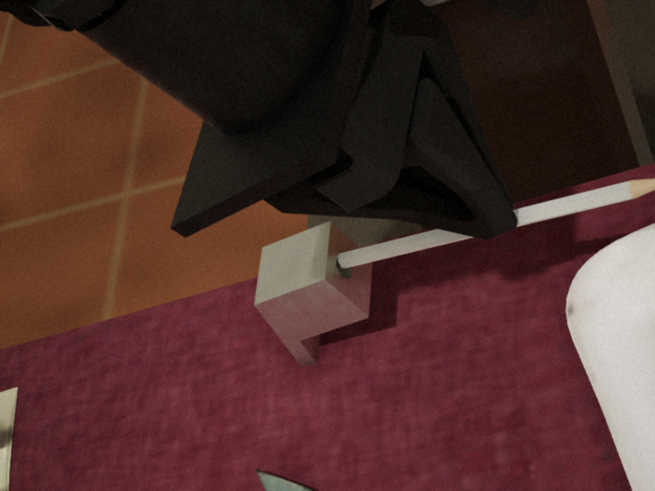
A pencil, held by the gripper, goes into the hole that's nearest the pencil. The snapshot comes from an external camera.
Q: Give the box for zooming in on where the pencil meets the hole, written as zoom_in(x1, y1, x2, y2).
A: zoom_in(300, 210, 400, 310)
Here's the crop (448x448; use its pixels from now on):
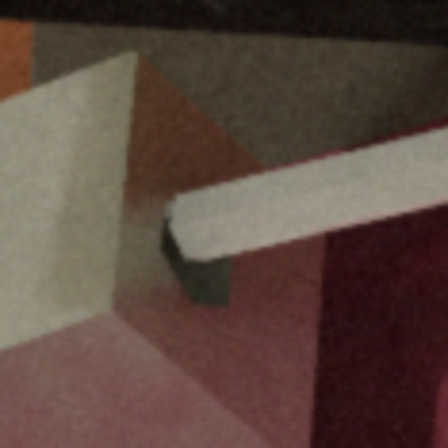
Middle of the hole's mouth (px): [197, 254]
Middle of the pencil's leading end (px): [191, 227]
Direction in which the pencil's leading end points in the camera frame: [-0.79, 0.20, 0.57]
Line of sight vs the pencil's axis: 55.6°
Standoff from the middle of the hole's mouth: 2 mm
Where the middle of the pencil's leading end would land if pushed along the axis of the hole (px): [174, 233]
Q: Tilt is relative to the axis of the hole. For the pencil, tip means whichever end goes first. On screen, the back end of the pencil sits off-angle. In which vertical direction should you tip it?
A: Up
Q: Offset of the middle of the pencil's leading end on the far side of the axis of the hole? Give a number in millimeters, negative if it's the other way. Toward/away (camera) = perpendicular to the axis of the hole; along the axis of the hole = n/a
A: -2
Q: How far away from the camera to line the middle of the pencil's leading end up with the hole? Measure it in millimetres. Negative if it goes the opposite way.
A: 2
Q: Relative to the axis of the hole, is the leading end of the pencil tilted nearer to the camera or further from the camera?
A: Further
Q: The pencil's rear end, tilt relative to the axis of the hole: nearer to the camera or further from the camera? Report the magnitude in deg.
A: Nearer, 4.0°
